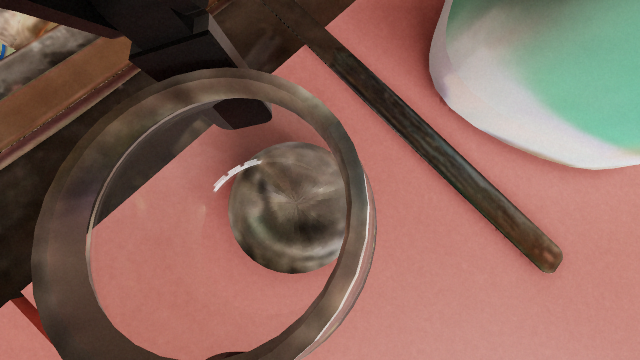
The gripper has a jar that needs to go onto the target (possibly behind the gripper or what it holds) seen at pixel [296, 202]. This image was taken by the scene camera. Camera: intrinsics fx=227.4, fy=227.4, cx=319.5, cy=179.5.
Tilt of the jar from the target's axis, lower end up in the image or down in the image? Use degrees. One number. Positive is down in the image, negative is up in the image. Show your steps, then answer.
Lower end at (274, 230)
50 mm back along its center line: (228, 211)
If it were straight, that would be at (253, 233)
The difference has a component of 22.1 px up in the image
At about 4.11 px/mm, that's 22.1 / 4.11 = 5.4 mm
Its back end leans asin(5.4 / 50) = 6° that way, so its lower end points down in the image
So: +6

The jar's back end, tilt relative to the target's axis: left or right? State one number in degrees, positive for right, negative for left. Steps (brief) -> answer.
Lower end at (274, 230)
50 mm back along its center line: (228, 211)
If it were straight, that would be at (253, 233)
The difference has a component of 26.4 px left
At about 4.14 px/mm, that's 26.4 / 4.14 = 6.4 mm
Its back end leans asin(6.4 / 50) = 7° that way, so its lower end points right
So: -7

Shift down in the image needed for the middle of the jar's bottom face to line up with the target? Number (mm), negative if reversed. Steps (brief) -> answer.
Lower end at (274, 230), target at (296, 202)
Gap along the axis ≈ 7.1 mm
Pushed straight on, it lands at (276, 230)
Its miss has a component of 28.4 px down in the image
Scale that way ≈ 2.03 px/mm
Offset = 28.4 / 2.03 = 14.0 mm
So: -14.0

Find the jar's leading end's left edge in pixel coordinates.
(198, 231)

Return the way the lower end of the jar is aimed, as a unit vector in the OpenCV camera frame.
[0.04, 0.31, 0.95]

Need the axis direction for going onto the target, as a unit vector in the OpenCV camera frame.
[-0.09, 0.20, 0.97]

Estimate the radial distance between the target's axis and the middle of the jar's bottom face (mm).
17.0
